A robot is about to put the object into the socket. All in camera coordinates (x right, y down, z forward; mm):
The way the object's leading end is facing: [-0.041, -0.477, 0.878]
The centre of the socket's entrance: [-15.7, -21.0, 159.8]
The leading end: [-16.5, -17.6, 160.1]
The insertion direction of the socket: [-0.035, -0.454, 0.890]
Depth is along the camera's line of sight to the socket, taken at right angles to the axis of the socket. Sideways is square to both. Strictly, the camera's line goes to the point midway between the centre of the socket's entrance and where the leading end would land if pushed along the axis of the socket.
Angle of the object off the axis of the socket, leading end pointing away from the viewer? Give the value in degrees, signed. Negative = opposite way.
-1

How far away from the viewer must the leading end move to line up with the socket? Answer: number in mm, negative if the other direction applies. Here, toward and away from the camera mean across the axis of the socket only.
-3.3

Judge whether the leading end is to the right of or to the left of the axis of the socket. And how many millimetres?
0.3 mm left

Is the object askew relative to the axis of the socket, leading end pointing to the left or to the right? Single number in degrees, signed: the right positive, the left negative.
-1
